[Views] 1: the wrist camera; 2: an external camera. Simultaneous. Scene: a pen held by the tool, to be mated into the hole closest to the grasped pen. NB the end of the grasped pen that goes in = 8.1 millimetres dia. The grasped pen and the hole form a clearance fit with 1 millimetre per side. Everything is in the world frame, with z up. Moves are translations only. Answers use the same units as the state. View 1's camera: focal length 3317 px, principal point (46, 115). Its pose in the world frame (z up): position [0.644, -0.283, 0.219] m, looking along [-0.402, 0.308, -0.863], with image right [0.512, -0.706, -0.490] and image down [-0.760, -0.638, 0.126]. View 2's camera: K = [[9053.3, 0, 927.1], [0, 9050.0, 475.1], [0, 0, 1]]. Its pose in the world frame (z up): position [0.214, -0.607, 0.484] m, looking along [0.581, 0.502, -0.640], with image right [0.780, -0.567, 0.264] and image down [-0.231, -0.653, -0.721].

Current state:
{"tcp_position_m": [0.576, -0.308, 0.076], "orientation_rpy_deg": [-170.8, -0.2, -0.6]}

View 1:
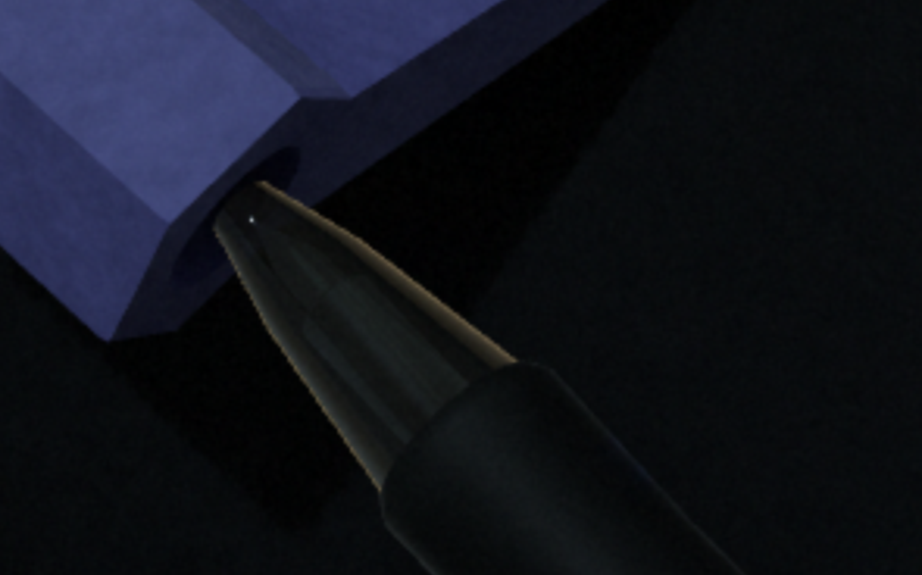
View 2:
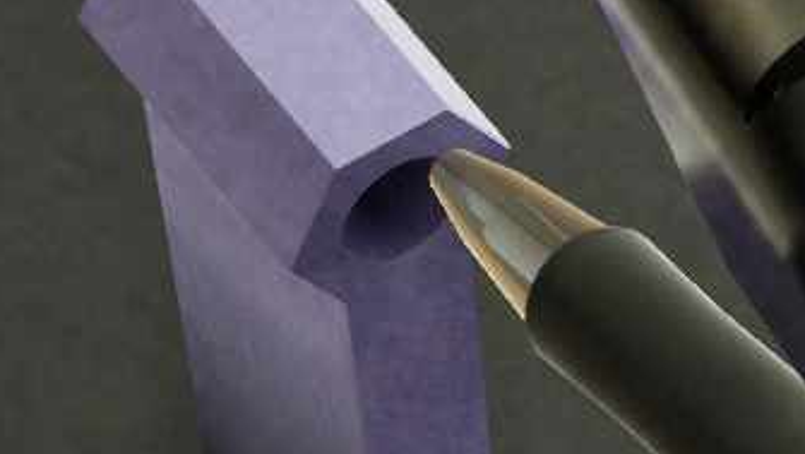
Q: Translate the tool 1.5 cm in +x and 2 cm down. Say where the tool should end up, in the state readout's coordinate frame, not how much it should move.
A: [0.591, -0.308, 0.056]

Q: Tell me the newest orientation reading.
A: [-170.8, -0.2, -0.6]

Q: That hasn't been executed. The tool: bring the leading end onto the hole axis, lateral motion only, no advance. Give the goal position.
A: [0.573, -0.308, 0.072]
